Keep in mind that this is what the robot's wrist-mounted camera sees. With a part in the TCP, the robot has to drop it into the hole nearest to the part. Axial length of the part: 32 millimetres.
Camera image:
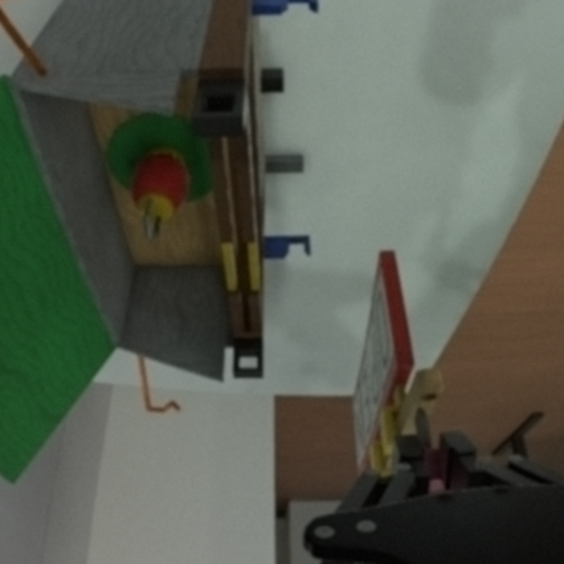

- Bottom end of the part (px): (419, 407)
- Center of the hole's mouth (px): (428, 397)
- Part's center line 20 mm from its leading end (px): (425, 456)
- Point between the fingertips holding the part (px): (425, 452)
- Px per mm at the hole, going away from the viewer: 1.0
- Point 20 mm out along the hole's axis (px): (436, 446)
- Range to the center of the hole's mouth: 21.7 cm
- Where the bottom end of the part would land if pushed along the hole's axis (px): (419, 401)

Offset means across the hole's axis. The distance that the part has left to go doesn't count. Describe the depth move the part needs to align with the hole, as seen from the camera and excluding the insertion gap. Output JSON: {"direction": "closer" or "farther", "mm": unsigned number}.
{"direction": "closer", "mm": 2.6}

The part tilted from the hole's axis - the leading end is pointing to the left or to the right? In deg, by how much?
Right, 1.4°

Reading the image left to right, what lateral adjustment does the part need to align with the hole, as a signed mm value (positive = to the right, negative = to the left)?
+3.6 mm
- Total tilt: 1.7°
